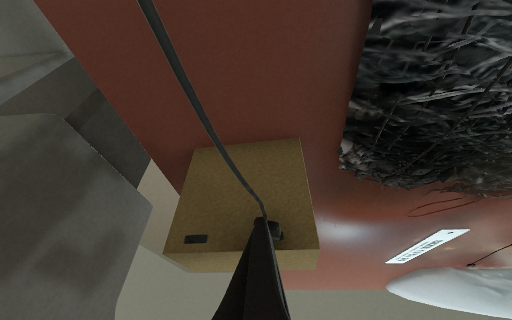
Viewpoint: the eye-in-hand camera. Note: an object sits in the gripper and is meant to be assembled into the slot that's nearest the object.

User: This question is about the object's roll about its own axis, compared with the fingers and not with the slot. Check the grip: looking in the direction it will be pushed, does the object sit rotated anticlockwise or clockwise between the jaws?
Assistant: It sits rotated clockwise between the jaws.
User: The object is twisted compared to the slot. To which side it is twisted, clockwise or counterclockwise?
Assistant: Clockwise
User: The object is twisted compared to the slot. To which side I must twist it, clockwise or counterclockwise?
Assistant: Counterclockwise
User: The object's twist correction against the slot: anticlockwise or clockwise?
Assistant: The twist correction is anticlockwise.
